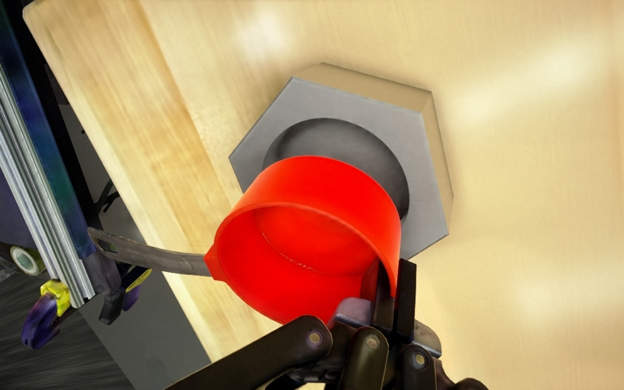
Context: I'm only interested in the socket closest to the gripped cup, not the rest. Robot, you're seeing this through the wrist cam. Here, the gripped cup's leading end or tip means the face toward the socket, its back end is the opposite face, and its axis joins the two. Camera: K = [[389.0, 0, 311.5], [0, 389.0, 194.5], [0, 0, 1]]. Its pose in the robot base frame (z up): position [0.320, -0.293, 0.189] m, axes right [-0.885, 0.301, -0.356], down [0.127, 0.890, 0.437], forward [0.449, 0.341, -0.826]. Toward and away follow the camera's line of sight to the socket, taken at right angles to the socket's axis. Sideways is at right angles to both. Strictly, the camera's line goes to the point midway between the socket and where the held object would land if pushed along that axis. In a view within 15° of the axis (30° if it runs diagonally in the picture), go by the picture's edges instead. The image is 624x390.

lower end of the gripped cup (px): [322, 219]
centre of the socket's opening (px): [330, 193]
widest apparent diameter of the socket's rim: 156 px
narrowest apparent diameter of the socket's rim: 131 px
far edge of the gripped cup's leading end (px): [292, 259]
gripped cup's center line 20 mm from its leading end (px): [310, 250]
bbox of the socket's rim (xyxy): [261, 117, 409, 258]
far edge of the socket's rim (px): [297, 242]
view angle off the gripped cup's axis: 43.7°
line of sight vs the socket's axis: 32.5°
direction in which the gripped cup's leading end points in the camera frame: [0.28, -0.59, 0.75]
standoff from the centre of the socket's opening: 11 mm
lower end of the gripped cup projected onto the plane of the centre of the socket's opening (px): [330, 208]
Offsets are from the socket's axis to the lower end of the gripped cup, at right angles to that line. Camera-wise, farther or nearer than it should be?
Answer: Farther
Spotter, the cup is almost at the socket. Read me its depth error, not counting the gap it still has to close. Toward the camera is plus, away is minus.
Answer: -7 mm
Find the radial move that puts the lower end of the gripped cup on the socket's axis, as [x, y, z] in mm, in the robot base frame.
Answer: [-2.4, -7.5, 0.0]
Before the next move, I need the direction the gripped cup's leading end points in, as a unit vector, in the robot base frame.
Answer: [0.02, -0.19, -0.98]
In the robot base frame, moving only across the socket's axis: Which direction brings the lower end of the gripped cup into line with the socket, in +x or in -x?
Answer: -x
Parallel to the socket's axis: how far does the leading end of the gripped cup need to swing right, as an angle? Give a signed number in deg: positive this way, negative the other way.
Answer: +8.7
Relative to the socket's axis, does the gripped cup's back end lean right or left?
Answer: right
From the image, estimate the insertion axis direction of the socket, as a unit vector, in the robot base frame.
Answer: [0.00, 0.00, -1.00]
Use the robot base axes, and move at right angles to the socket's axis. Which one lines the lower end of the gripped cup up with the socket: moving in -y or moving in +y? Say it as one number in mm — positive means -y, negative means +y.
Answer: +7
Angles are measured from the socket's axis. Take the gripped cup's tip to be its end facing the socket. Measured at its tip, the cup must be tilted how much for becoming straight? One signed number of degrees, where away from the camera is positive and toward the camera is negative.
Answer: +6.6°
